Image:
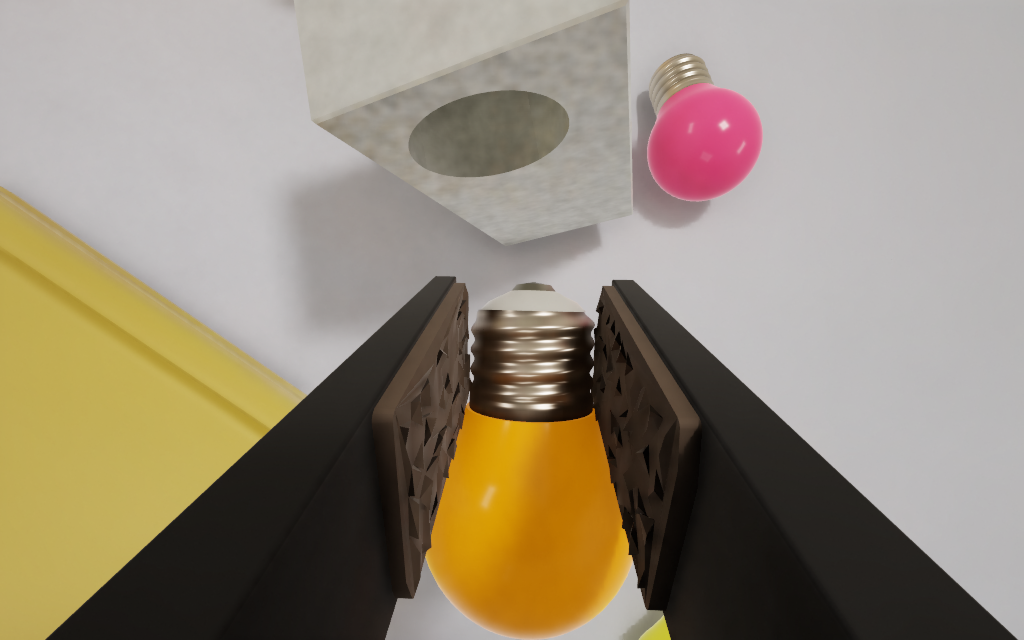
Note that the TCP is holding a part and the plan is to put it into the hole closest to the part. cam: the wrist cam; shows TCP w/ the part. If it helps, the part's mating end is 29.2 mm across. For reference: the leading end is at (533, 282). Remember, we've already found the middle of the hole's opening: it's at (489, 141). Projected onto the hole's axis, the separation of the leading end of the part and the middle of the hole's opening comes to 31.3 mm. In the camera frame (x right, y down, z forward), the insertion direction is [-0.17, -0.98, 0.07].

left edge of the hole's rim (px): (411, 157)
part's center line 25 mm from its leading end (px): (530, 405)
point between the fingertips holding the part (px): (531, 342)
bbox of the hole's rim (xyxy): [408, 90, 569, 177]
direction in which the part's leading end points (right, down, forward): [0.02, -1.00, -0.02]
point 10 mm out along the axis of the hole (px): (497, 187)
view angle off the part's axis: 86.1 degrees
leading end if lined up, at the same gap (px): (515, 286)
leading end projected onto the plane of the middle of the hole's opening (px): (507, 134)
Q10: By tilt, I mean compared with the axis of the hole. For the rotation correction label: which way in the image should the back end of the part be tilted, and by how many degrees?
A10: Right, 11.6°
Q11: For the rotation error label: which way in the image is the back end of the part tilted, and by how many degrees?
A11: Left, 11.6°
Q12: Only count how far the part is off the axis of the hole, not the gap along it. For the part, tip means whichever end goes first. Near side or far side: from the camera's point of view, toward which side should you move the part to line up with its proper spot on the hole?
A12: Far side
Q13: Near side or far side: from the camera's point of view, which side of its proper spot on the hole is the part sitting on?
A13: Near side
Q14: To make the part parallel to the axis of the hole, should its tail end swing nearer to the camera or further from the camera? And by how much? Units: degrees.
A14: 5.0 degrees nearer
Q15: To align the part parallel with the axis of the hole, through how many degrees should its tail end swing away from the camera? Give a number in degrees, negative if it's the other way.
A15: -5.0
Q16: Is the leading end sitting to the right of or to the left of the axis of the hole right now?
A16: right
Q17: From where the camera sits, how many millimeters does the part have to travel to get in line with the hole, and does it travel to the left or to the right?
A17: 3.8 mm, to the left
